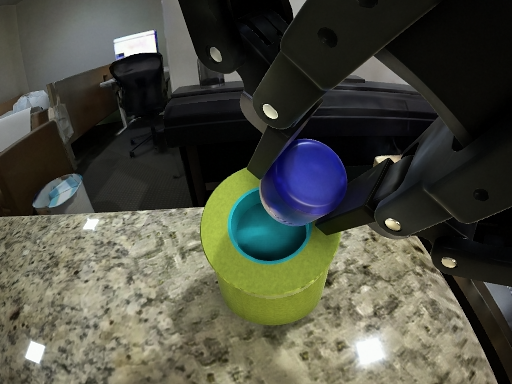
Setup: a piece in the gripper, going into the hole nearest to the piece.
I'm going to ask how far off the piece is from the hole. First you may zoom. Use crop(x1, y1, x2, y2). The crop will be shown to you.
crop(190, 100, 390, 300)
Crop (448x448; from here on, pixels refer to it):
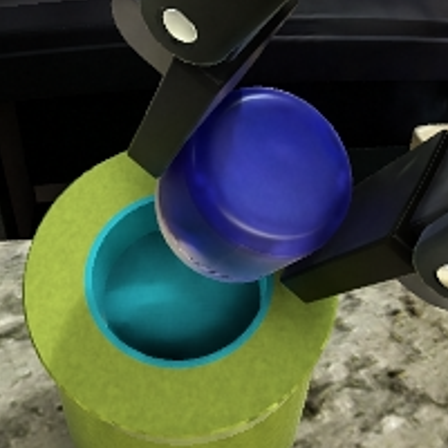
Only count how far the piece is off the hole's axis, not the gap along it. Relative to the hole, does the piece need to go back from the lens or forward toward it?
Forward toward the lens, 11.1 mm.
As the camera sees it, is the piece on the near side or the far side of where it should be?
the far side
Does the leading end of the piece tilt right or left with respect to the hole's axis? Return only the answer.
Left
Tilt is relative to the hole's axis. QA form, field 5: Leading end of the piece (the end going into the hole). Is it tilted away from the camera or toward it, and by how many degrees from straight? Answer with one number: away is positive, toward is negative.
11°
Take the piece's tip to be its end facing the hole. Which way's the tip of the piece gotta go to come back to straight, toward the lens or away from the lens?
Toward
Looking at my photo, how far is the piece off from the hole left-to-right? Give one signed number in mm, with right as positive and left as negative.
+10.7 mm
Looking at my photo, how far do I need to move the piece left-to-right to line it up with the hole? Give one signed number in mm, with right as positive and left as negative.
-10.7 mm
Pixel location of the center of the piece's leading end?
(231, 205)
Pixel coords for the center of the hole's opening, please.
(178, 274)
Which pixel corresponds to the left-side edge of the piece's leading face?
(154, 200)
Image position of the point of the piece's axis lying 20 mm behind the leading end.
(271, 170)
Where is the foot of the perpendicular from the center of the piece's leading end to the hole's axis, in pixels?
(176, 258)
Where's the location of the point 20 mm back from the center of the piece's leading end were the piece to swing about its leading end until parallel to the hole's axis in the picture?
(234, 148)
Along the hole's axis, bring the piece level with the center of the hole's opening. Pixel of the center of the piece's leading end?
(230, 223)
